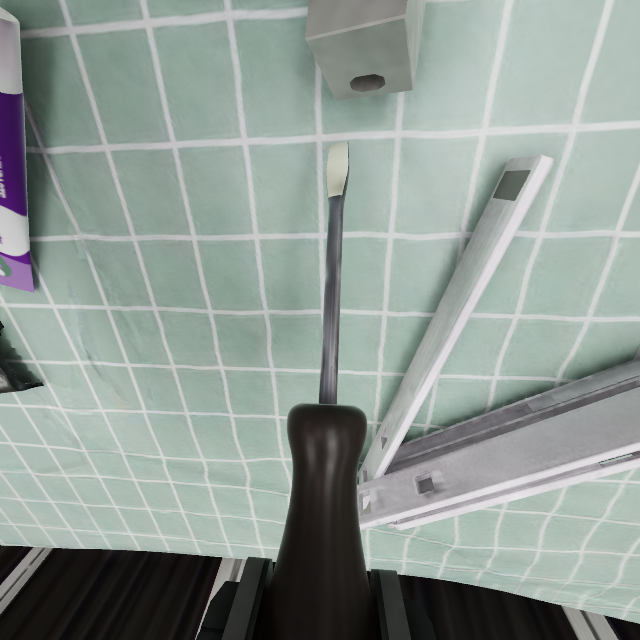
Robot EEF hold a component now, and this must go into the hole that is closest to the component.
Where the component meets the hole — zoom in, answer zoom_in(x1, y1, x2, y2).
zoom_in(260, 50, 500, 290)
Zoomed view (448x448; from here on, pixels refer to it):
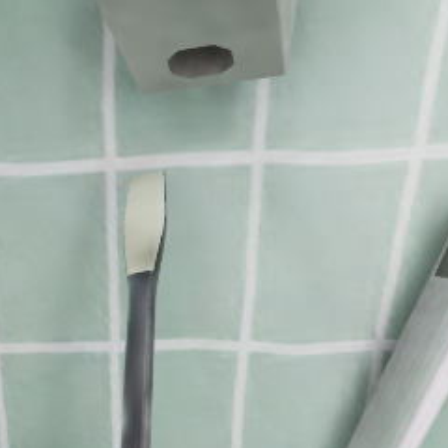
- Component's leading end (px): (146, 176)
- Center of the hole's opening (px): (200, 62)
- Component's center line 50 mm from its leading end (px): (138, 387)
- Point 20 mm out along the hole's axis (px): (187, 166)
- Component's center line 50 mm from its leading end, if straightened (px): (119, 410)
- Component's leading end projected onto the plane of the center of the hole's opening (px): (158, 72)
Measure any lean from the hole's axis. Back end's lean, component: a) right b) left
a
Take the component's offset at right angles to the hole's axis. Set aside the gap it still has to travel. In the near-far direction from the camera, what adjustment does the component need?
Move it nearer the camera.
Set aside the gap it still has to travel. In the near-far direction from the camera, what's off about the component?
It's too far from the camera.
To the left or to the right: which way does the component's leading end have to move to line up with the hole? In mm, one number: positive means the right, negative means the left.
8.2
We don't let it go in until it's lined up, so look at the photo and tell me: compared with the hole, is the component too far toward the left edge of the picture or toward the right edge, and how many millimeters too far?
Toward the left edge, 8.2 mm
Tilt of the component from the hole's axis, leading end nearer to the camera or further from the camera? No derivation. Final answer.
Further
